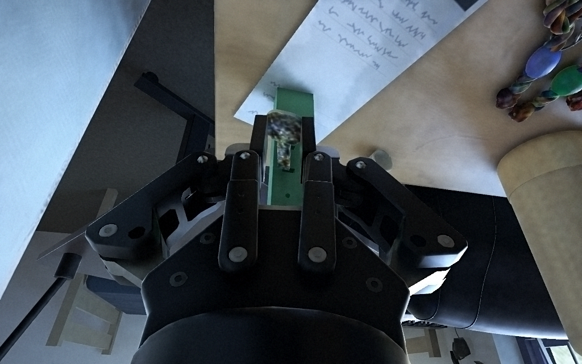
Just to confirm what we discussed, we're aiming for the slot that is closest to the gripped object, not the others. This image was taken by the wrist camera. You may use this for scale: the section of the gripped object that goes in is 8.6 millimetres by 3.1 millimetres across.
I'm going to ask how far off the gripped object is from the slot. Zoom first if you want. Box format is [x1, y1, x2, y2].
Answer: [210, 100, 310, 200]
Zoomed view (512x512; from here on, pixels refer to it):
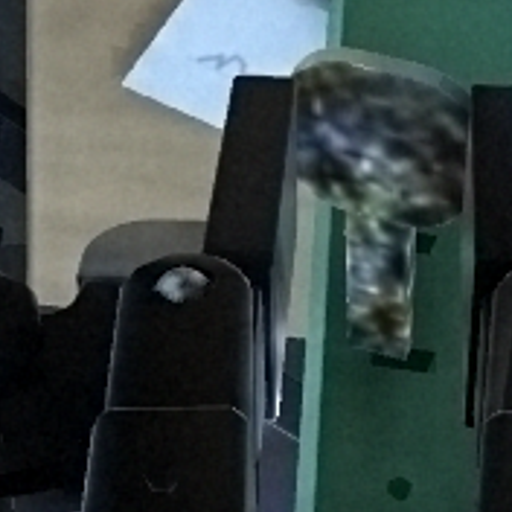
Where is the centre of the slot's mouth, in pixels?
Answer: (403, 358)
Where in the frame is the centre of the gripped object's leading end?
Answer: (379, 345)
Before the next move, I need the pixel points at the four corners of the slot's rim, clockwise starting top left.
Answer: (371, 342), (435, 351), (435, 374), (370, 365)
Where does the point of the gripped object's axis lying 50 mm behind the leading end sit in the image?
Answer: (384, 86)
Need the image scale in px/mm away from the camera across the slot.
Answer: 5.7
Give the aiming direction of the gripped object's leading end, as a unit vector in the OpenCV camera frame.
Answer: [-0.03, 0.54, 0.84]
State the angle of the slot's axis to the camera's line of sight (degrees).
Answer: 36°
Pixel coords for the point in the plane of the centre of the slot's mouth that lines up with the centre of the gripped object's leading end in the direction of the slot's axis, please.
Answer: (376, 355)
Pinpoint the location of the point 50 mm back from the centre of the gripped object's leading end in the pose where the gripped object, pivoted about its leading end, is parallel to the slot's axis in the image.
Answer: (468, 97)
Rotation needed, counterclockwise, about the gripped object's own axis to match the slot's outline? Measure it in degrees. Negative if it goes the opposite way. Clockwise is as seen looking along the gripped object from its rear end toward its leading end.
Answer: 15
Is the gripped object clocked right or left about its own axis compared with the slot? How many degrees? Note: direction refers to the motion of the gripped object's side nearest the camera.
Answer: left, 15°
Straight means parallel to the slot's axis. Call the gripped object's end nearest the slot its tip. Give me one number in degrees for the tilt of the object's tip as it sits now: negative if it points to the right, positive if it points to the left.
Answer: -11°
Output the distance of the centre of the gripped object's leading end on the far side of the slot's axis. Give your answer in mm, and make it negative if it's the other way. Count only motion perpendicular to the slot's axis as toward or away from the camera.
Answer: -1.2
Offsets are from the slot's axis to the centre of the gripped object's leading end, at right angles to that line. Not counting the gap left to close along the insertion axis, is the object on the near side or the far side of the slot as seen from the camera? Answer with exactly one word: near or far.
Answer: near
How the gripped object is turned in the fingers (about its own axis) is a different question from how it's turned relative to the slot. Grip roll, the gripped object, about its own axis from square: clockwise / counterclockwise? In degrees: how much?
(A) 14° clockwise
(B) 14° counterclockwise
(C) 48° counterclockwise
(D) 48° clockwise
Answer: A
